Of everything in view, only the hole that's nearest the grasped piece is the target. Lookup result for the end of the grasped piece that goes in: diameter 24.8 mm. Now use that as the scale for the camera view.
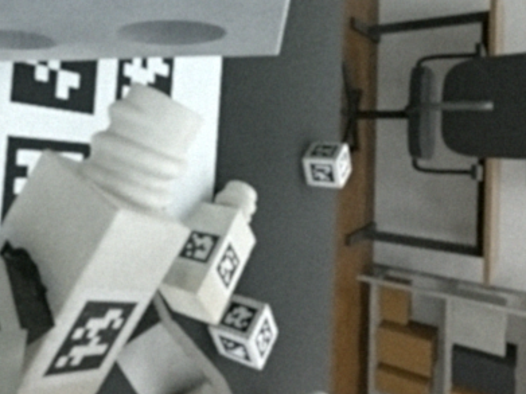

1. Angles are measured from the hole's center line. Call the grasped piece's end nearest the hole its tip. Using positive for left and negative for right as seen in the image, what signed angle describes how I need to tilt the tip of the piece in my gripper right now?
28°
